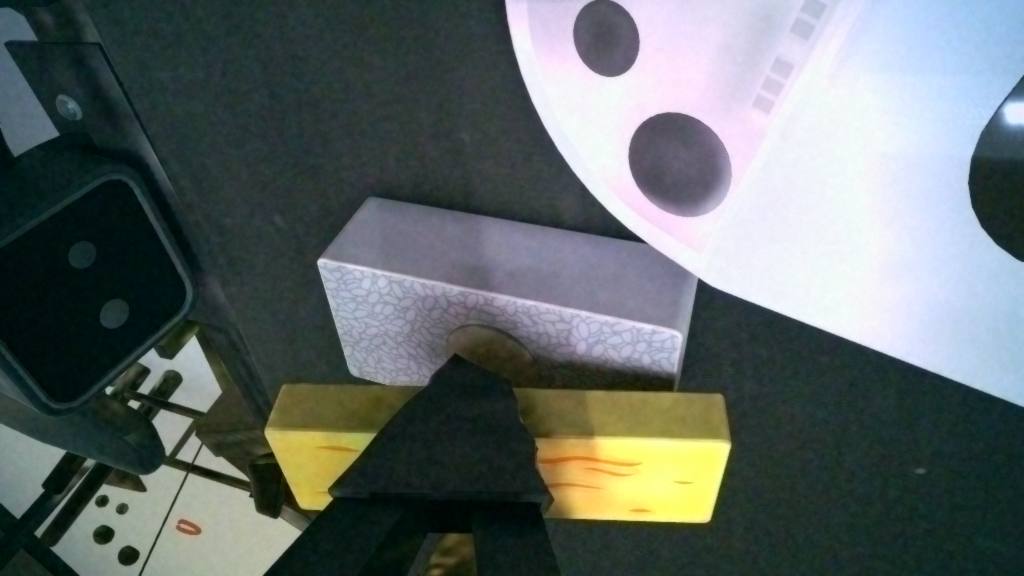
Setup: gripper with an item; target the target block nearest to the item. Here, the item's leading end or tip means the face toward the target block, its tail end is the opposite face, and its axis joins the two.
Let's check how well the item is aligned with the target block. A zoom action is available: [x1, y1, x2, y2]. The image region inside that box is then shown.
[170, 6, 740, 576]
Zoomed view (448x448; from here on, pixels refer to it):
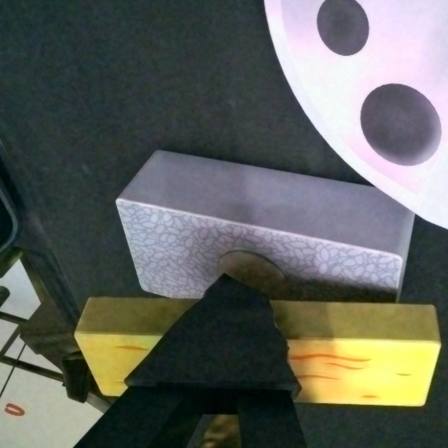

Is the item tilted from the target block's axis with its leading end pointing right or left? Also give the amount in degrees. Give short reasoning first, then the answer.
Leading end at [261, 331]
10 mm back along its center line: [257, 369]
If it were straight, that would be at [245, 367]
The difference has a component of 11.7 px right
At about 4.6 px/mm, that's 11.7 / 4.6 = 2.5 mm
Its tail end leans asin(2.5 / 10) = 14° that way, so its leading end points left
Answer: Left, 14 degrees

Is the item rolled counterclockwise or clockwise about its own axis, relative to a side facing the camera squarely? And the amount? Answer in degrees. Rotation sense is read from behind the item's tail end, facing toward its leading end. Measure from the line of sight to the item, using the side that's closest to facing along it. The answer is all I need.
Counterclockwise, 6 degrees

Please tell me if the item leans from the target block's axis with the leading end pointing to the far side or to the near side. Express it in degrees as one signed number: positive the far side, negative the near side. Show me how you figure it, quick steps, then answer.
Leading end at [261, 331]
10 mm back along its center line: [257, 369]
If it were straight, that would be at [245, 367]
The difference has a component of 1.9 px to the near side
At about 2.28 px/mm, that's 1.9 / 2.28 = 0.8 mm
Its tail end leans asin(0.8 / 10) = 5° that way, so its leading end points to the far side
Answer: 5
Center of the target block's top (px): [251, 281]
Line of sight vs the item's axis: 55 degrees
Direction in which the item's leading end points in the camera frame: [0.06, -0.69, 0.73]
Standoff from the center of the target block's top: 11.9 mm
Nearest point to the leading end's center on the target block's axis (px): [233, 319]
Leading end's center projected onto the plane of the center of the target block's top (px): [277, 293]
